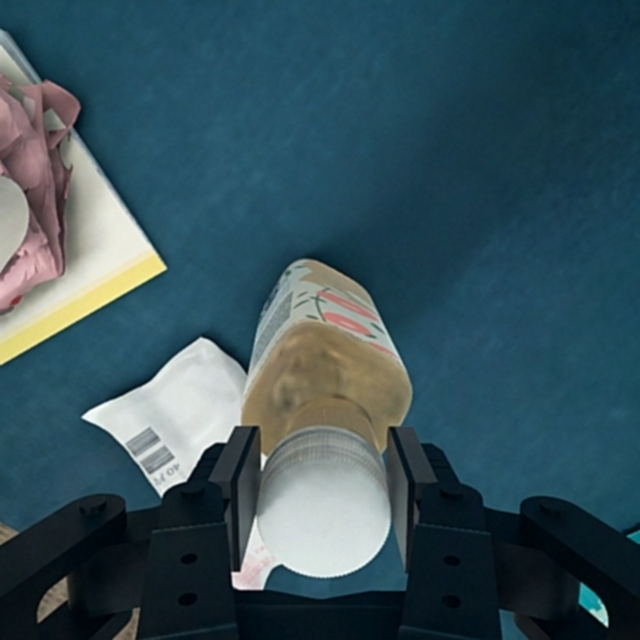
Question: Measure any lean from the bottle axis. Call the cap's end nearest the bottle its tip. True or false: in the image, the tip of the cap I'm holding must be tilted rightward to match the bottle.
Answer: False

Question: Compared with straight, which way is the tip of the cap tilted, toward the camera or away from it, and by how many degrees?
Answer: Away from the camera, 6°

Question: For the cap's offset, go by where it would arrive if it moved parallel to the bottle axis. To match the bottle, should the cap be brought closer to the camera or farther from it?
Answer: Farther

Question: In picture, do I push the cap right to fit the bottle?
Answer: Yes

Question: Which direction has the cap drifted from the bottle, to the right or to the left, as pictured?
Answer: It has drifted to the left.
